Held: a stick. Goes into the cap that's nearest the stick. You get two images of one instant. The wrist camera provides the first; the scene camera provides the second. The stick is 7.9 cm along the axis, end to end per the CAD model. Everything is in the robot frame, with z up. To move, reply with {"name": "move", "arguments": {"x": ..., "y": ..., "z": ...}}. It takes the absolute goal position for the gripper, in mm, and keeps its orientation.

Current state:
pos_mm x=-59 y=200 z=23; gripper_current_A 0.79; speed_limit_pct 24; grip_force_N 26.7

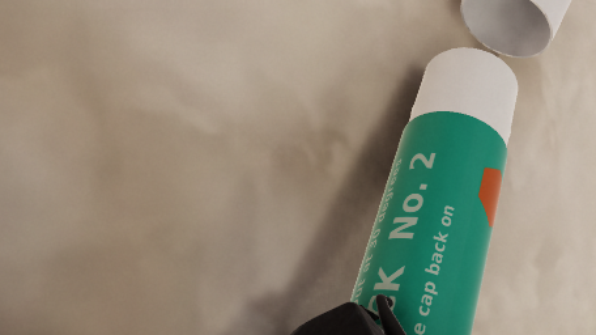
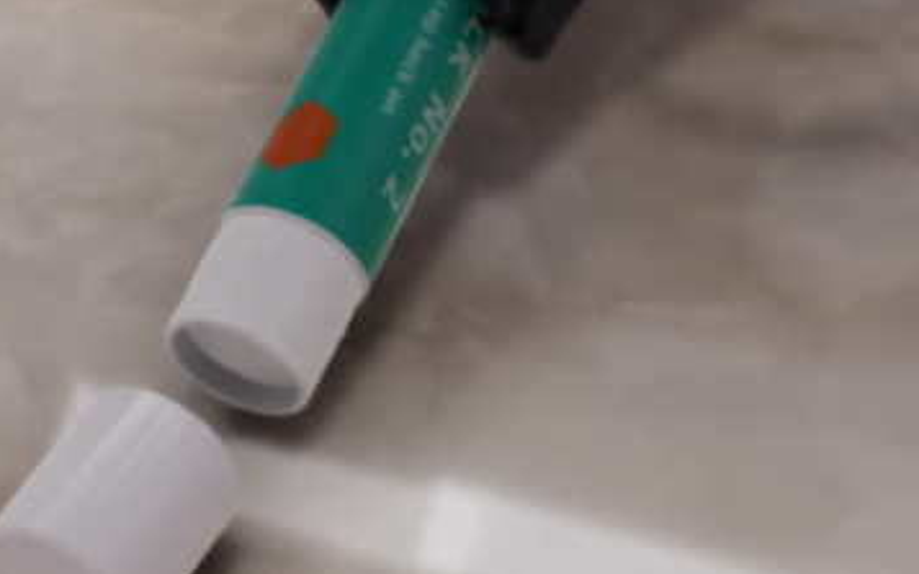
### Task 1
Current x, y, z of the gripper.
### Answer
x=-59 y=200 z=23
